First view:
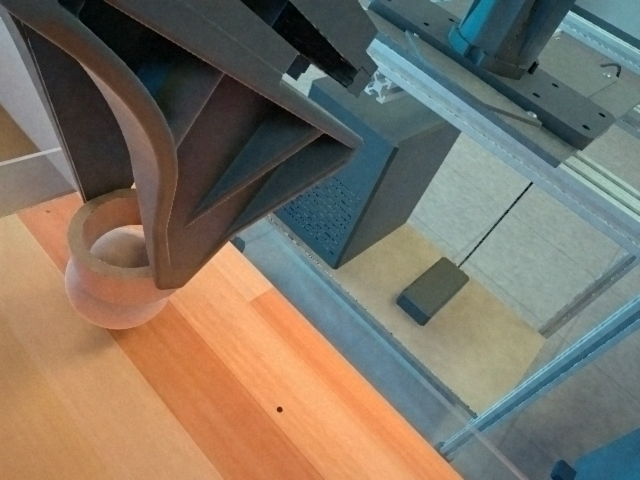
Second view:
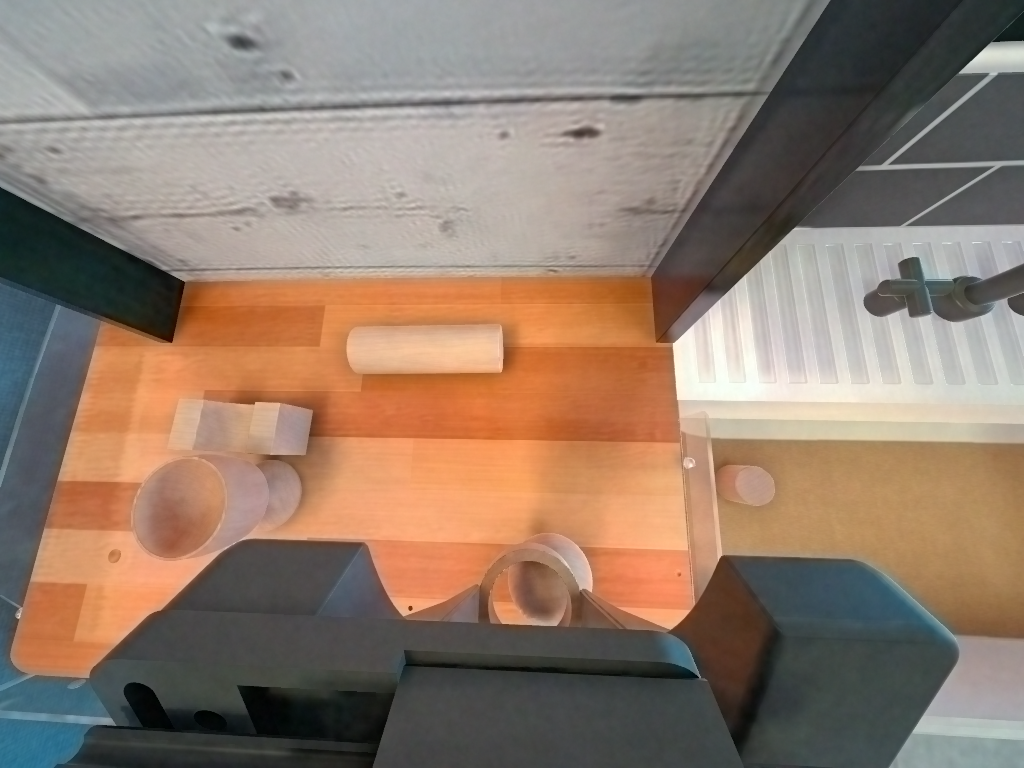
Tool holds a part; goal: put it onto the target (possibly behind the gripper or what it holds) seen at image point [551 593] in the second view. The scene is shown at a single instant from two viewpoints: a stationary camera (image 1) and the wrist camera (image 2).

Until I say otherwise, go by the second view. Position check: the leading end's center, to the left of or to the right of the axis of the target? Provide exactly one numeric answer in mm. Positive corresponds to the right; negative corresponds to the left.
-10
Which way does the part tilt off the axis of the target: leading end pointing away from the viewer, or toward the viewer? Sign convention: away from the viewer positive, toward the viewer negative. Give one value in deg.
4
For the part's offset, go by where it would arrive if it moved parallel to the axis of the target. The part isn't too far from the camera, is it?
No, it isn't.
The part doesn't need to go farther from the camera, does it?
Yes, it does.
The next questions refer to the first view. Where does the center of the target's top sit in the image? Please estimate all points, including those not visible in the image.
(121, 245)
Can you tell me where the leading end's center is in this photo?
(136, 257)
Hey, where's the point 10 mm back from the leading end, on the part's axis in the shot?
(135, 240)
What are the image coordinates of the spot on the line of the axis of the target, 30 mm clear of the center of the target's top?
(122, 187)
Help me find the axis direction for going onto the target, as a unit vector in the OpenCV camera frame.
[-0.29, 0.66, 0.69]
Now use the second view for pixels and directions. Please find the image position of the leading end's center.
(529, 594)
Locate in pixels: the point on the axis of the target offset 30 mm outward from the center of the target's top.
(556, 625)
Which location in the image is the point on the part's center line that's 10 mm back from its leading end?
(529, 602)
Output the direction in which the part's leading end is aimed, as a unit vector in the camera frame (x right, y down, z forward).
[0.04, 0.27, 0.96]
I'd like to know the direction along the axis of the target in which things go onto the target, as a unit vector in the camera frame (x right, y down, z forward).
[0.06, 0.21, 0.98]
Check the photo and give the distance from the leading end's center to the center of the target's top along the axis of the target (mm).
3 mm
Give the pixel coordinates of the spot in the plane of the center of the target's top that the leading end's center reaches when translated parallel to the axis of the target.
(529, 591)
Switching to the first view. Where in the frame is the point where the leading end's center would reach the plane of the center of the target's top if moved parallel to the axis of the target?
(136, 263)
